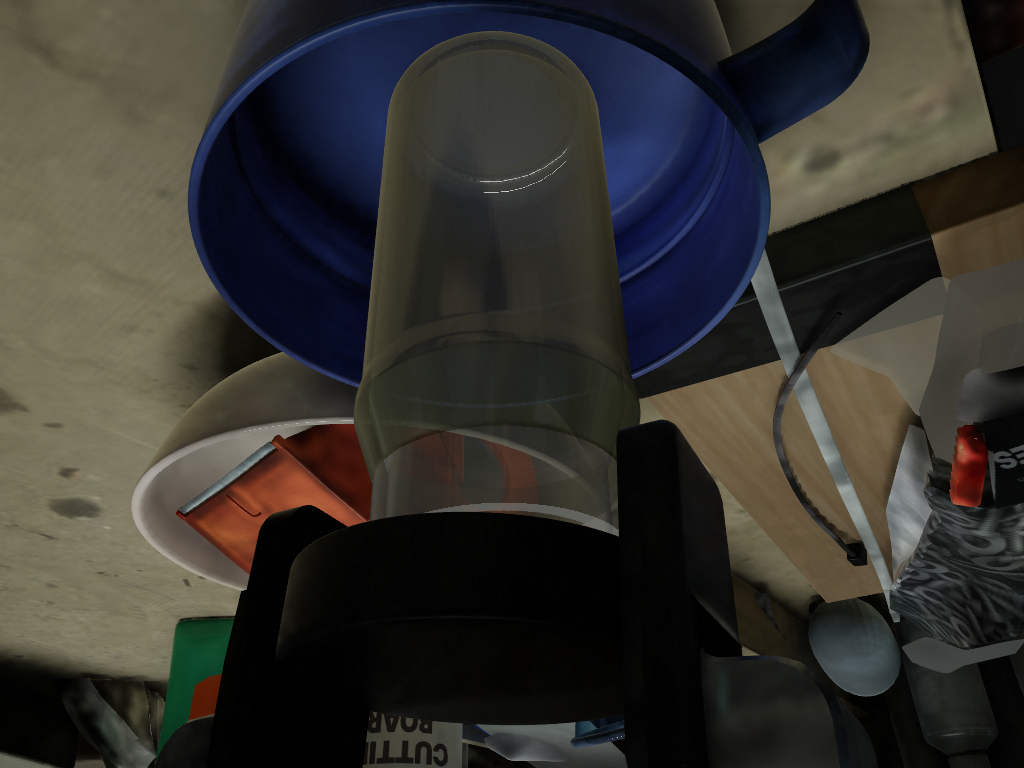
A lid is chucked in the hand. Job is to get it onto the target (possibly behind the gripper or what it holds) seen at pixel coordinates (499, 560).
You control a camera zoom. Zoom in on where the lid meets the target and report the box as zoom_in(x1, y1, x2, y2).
zoom_in(340, 178, 930, 768)
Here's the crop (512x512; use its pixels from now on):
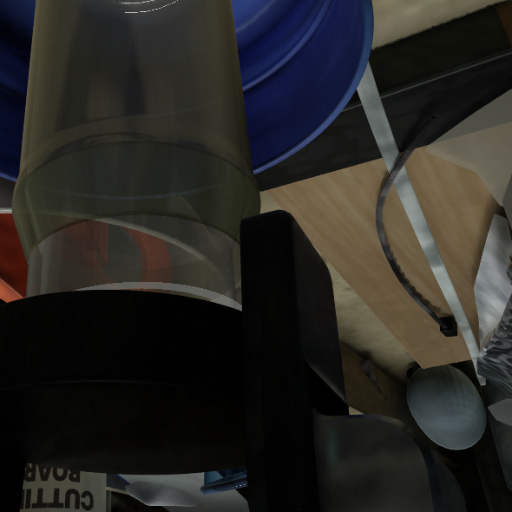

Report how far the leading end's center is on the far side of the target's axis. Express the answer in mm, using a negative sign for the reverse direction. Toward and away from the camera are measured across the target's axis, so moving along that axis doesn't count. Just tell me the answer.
-16

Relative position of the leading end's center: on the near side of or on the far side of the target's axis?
near side

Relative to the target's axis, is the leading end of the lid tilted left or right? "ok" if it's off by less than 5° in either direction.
ok

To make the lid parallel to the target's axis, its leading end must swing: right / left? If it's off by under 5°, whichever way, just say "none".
none

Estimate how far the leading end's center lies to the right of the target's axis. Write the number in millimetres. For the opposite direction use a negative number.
-2

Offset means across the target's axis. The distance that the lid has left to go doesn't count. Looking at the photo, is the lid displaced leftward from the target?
Yes

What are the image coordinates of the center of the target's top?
(138, 331)

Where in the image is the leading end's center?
(126, 359)

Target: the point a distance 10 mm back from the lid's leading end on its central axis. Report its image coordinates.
(122, 427)

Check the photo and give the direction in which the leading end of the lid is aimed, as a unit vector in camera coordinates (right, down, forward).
[0.03, -0.83, 0.55]

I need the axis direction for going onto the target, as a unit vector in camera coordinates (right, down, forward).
[-0.02, -0.83, 0.55]

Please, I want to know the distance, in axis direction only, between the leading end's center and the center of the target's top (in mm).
11 mm

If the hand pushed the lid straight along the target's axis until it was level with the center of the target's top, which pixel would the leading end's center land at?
(126, 292)

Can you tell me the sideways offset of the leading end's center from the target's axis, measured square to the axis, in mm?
16 mm
